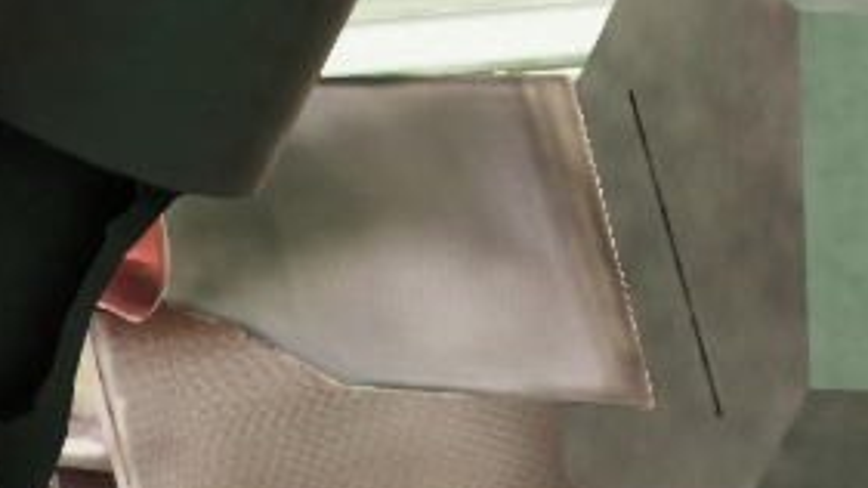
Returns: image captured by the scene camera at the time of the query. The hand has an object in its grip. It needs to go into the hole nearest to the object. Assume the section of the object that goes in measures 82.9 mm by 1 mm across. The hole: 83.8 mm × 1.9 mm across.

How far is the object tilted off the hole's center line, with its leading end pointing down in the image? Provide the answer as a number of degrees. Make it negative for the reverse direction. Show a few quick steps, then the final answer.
Leading end at [612, 238]
50 mm back along its center line: [373, 232]
If it were straight, that would be at [373, 229]
The difference has a component of 3.2 px down in the image
At about 5.14 px/mm, that's 3.2 / 5.14 = 0.6 mm
Its back end leans asin(0.6 / 50) = 1° that way, so its leading end points up in the image
Final answer: -1

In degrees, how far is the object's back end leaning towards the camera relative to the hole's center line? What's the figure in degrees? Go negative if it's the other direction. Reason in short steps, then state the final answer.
If it were straight, the object would be seen about 68° from end-on
It's seen about 68° from end-on
Its back end leans 68 - 68 = 0°
Final answer: 0

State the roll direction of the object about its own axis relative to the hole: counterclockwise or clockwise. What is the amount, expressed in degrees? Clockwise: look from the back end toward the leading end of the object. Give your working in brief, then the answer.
Across its leading end, its midline runs from [570, 74] to [656, 407]
Matched to the hole, that would run from [568, 79] to [658, 403]
So it's rolled about 2° clockwise
Final answer: 2 deg clockwise
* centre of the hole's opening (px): [674, 251]
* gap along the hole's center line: 14.3 mm
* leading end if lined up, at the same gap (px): [607, 248]
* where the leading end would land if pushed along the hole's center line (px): [679, 241]
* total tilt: 1 deg
